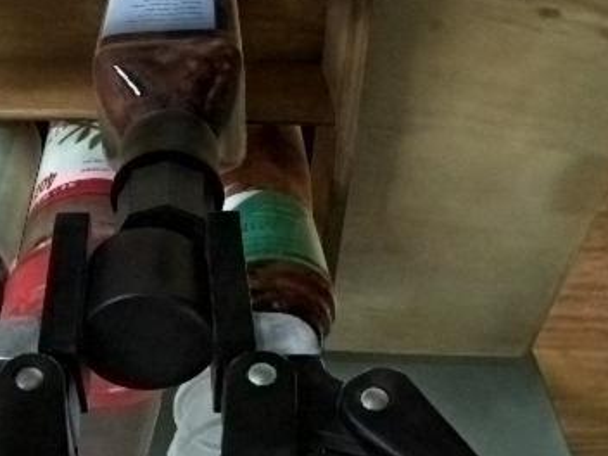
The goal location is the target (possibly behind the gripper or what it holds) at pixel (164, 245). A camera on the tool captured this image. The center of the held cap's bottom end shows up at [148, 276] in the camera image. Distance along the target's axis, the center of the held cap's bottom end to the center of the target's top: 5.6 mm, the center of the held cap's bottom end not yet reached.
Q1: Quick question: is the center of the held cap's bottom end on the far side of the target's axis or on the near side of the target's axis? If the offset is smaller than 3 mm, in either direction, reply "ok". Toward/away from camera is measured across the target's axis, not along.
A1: Far side
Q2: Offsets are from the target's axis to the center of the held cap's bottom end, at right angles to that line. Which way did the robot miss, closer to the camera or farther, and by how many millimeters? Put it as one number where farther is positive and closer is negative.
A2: +4.1 mm
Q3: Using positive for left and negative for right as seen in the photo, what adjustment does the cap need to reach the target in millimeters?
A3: -3.0 mm
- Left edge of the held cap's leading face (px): [85, 274]
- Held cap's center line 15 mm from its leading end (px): [148, 327]
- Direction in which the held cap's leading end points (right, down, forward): [-0.08, -0.51, 0.86]
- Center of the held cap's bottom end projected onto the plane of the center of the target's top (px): [149, 258]
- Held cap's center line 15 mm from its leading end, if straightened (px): [145, 328]
